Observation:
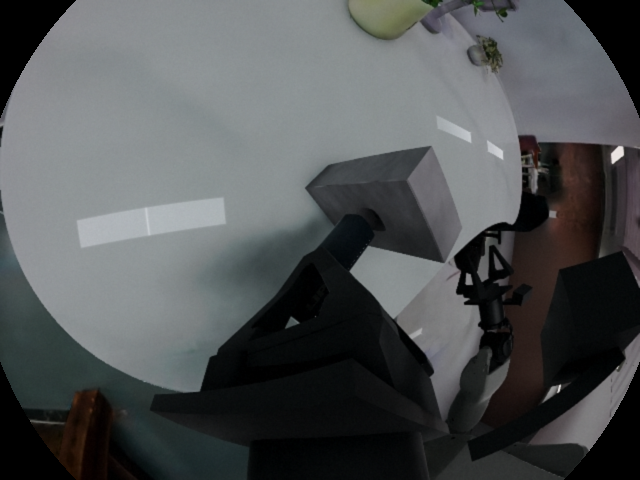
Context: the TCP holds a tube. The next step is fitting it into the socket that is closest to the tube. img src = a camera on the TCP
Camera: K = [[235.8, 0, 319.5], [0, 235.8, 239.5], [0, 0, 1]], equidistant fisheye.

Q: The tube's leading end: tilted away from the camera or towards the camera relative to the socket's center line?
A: away
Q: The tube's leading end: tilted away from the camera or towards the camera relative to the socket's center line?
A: away
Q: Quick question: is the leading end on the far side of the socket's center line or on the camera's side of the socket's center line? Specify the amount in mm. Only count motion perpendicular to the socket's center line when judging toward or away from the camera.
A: camera's side, 4 mm
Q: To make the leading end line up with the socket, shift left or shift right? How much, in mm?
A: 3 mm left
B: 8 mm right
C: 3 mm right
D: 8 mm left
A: C
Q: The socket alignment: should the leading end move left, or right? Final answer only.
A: right
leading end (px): x=360, y=225
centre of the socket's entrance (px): x=371, y=219
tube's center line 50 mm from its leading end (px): x=313, y=285
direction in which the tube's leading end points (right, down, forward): [0.60, -0.72, 0.35]
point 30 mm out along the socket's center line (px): x=345, y=252
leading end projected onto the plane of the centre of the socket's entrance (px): x=369, y=214
